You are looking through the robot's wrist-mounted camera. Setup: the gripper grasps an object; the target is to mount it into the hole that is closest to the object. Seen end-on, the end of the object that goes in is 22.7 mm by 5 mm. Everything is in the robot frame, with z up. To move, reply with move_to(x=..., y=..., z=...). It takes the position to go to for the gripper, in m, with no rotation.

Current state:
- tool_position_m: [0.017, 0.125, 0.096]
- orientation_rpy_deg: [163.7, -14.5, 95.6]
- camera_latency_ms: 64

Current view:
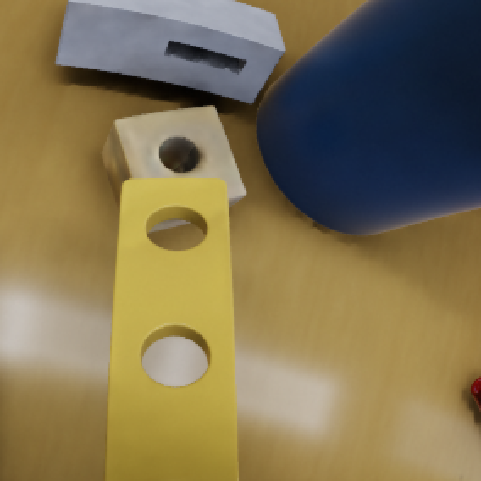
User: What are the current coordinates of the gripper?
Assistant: [0.017, 0.125, 0.096]
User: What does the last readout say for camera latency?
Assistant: 64 ms
